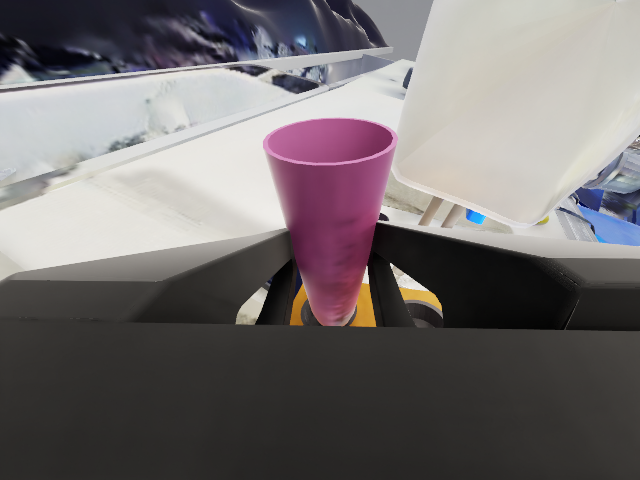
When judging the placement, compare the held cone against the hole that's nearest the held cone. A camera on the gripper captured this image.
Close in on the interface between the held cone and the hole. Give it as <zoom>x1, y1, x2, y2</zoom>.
<zoom>240, 160, 470, 390</zoom>
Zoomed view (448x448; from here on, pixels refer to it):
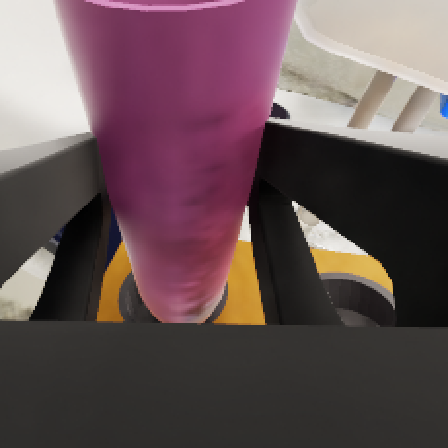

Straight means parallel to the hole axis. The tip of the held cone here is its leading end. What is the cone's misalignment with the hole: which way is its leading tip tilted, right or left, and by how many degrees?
Left, 7 degrees

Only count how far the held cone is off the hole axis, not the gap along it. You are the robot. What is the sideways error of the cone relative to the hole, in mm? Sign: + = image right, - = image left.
+2.0 mm

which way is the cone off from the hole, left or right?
right

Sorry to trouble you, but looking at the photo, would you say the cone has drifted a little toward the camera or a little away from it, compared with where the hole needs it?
toward

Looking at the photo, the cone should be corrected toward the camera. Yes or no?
No

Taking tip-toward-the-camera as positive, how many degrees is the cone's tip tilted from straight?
-6 degrees

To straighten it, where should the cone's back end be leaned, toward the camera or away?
It should be leaned away from the camera.
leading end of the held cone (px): (181,297)
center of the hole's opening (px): (172,291)
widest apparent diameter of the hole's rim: 96 px
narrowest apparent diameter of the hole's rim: 76 px
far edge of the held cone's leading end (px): (174,269)
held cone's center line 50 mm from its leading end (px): (179,144)
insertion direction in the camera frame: [0.18, 0.80, 0.58]
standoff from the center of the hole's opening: 0.0039 m
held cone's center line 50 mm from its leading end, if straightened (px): (142,135)
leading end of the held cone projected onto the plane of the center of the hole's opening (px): (183,307)
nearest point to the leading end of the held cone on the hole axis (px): (169,282)
